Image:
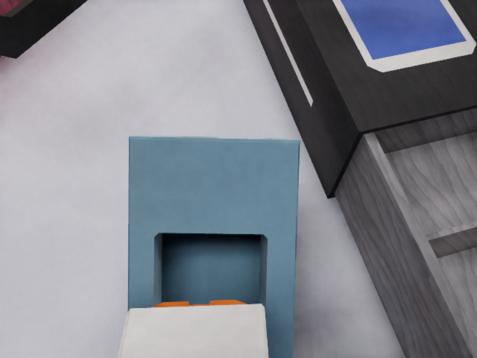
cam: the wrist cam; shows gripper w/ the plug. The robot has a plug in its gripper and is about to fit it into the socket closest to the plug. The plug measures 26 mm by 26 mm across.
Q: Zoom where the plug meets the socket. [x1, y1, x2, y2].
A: [40, 98, 300, 358]
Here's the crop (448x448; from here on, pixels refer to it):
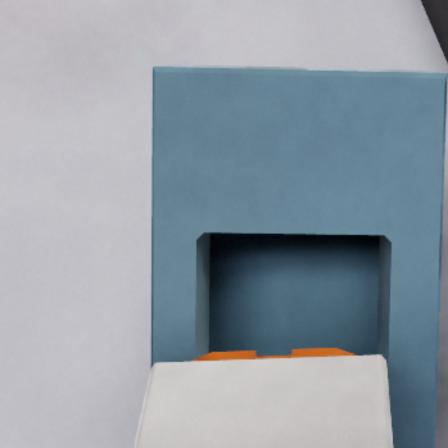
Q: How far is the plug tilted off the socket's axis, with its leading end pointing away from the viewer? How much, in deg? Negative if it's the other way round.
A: -26
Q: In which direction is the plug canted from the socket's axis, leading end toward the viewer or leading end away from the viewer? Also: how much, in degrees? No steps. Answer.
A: 26° toward
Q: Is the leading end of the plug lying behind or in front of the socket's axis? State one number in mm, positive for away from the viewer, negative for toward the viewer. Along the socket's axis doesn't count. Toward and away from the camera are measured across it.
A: +3.7
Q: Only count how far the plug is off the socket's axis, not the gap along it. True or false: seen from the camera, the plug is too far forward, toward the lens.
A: False
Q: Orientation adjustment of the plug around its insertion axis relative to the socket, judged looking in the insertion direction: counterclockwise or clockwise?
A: clockwise
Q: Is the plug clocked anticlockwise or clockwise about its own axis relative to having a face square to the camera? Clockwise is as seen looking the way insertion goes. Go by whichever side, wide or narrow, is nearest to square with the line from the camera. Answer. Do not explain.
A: Anticlockwise
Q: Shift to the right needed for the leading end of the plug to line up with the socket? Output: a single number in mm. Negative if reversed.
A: +1.4
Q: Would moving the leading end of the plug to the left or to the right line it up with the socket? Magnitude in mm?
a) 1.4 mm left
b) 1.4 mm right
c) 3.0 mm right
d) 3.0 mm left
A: b
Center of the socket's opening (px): (292, 329)
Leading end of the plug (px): (278, 393)
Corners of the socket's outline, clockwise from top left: (196, 232), (391, 235), (386, 423), (194, 422)
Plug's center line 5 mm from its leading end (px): (276, 425)
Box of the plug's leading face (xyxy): [183, 342, 367, 441]
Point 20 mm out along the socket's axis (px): (291, 378)
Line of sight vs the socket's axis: 17°
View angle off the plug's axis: 46°
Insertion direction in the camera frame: [-0.04, -0.09, 1.00]
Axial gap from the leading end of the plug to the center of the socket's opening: 15.1 mm
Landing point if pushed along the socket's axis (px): (281, 355)
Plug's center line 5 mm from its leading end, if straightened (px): (277, 409)
